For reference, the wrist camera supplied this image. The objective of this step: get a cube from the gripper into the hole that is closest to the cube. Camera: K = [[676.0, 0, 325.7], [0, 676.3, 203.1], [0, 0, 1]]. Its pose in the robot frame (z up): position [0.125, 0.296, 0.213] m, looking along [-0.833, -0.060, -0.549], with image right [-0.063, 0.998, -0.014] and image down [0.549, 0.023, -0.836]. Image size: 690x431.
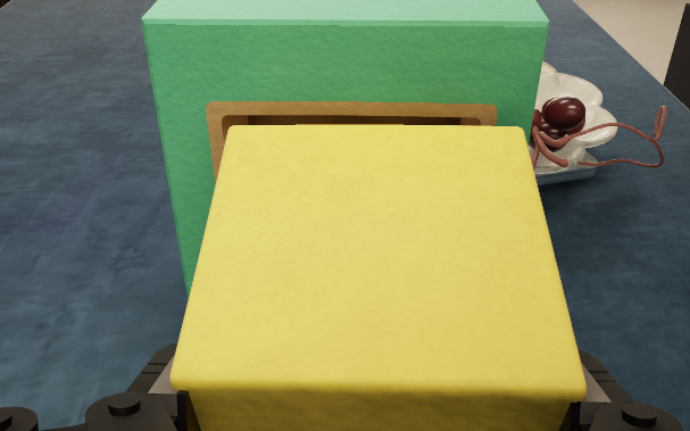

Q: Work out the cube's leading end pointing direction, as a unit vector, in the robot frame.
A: [-0.98, -0.01, 0.18]

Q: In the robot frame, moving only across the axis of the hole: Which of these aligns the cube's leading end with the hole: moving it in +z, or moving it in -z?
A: -z

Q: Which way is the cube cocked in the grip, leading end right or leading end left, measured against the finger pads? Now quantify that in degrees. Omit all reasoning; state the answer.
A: 0°

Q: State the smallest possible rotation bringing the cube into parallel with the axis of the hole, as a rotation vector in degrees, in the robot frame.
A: [0, -10, -1]

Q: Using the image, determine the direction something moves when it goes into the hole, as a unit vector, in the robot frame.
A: [-1.00, 0.00, 0.00]

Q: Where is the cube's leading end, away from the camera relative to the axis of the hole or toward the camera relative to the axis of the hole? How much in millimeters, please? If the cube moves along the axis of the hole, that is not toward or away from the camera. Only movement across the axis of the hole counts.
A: toward, 10.4 mm

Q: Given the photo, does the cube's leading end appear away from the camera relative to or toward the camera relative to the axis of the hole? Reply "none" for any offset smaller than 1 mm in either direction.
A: toward

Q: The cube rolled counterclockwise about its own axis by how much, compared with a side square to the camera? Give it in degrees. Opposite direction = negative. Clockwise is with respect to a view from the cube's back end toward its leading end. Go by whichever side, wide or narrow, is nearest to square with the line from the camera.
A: -1

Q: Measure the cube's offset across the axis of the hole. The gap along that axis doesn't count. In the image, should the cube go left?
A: Yes

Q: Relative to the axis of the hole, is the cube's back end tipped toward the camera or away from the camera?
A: away

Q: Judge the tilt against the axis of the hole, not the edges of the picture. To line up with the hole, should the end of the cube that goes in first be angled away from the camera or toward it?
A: away

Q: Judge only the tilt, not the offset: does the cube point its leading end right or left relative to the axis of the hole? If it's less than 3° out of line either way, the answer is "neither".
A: neither

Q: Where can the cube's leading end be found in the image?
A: (371, 227)

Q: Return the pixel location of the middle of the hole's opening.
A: (349, 224)

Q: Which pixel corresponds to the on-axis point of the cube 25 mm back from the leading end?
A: (371, 299)

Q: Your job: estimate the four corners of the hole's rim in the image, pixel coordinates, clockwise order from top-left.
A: (220, 113), (482, 117), (457, 317), (242, 310)

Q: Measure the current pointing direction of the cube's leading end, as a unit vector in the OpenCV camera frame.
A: [0.05, -0.69, 0.72]

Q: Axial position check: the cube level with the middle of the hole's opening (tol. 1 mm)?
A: no

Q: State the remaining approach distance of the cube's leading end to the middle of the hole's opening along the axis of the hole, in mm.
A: 15.6 mm

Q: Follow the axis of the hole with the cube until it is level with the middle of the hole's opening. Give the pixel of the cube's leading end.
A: (371, 196)
